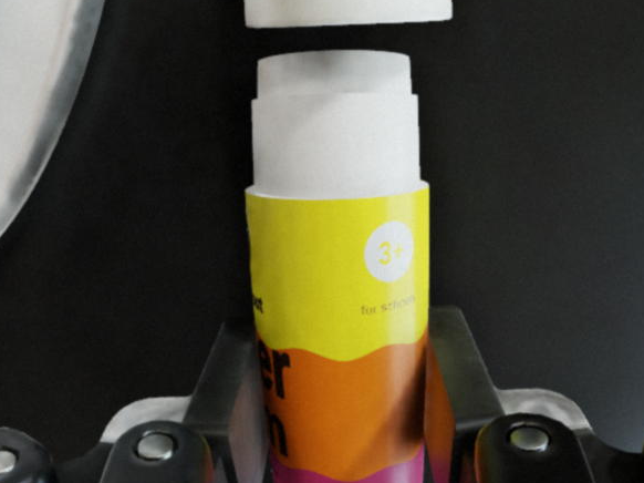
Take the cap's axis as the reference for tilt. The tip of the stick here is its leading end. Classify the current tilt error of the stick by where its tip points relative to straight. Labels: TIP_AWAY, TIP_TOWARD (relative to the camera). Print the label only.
TIP_AWAY
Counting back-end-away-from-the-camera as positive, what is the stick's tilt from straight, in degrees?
-13.0 degrees
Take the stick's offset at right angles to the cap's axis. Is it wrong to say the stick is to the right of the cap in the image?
Yes
